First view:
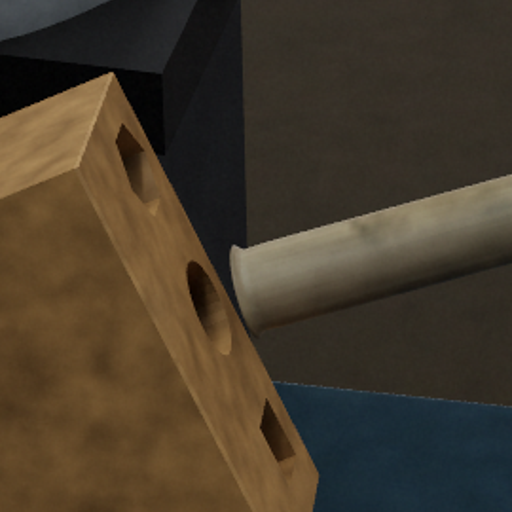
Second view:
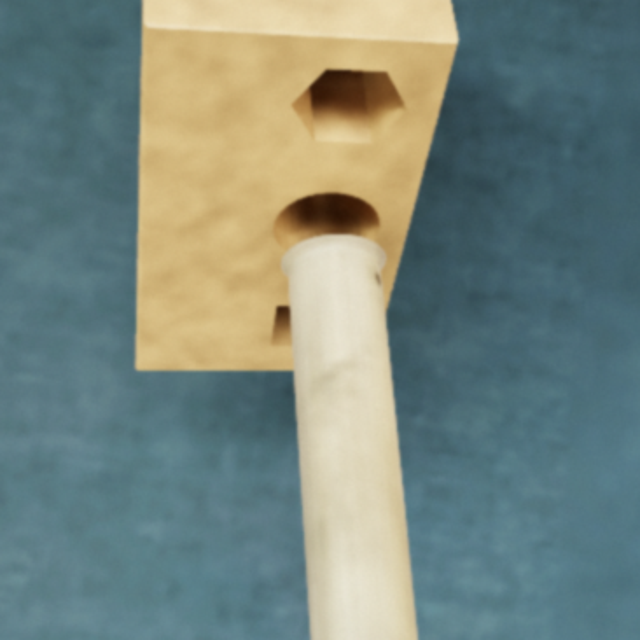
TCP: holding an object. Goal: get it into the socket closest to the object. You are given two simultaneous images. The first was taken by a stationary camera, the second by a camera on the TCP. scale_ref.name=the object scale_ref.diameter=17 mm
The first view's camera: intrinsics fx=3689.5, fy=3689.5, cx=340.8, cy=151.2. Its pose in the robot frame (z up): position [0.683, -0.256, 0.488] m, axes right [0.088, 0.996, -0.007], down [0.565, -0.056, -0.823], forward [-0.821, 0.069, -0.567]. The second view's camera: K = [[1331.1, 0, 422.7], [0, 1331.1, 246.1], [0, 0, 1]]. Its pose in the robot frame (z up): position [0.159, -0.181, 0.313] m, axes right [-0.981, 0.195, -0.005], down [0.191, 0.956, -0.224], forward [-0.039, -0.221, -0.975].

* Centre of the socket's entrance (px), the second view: (326, 227)
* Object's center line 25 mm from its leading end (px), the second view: (344, 401)
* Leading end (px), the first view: (246, 292)
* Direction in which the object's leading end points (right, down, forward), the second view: [-0.10, -0.85, 0.52]
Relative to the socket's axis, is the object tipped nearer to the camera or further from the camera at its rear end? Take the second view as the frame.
Further
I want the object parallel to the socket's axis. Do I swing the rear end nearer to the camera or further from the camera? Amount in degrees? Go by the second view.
7 degrees nearer
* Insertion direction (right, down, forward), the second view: [-0.12, -0.78, 0.61]
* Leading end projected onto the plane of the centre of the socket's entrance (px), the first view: (209, 306)
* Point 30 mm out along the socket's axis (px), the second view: (341, 379)
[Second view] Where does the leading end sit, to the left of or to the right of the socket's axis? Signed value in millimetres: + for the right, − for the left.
0.6
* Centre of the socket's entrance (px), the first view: (209, 307)
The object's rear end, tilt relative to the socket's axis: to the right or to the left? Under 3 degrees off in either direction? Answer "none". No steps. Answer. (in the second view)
none
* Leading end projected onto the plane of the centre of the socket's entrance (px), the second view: (330, 228)
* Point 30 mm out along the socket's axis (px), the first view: (364, 246)
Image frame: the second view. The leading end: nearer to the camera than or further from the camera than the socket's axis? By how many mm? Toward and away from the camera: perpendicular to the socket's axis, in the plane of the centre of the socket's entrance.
0.2 mm further
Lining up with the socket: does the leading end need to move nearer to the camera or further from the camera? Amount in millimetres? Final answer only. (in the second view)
0.2 mm nearer
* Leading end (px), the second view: (333, 261)
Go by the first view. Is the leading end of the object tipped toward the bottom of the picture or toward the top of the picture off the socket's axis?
Up
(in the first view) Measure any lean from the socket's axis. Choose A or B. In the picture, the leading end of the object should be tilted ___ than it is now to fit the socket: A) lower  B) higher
A
